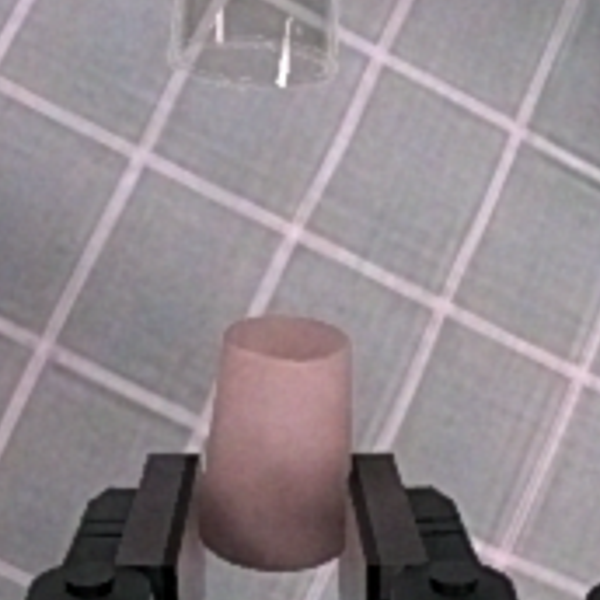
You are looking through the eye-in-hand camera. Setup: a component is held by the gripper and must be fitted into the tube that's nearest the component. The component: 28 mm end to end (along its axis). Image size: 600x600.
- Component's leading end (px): (288, 335)
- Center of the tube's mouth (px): (251, 69)
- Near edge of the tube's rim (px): (251, 49)
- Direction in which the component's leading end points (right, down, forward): [0.08, -0.97, -0.24]
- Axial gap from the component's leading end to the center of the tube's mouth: 29.2 mm
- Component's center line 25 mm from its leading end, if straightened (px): (274, 543)
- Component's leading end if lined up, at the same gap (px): (232, 327)
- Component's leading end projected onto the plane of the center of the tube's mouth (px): (303, 97)
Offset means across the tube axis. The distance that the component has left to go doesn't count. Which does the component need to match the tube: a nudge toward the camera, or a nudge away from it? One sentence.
It needs a nudge toward the camera.
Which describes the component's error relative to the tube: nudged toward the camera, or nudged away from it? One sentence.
It's nudged away from the camera.
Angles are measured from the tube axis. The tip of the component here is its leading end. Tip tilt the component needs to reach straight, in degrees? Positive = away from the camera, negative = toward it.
+23°
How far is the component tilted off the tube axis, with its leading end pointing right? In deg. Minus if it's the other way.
0
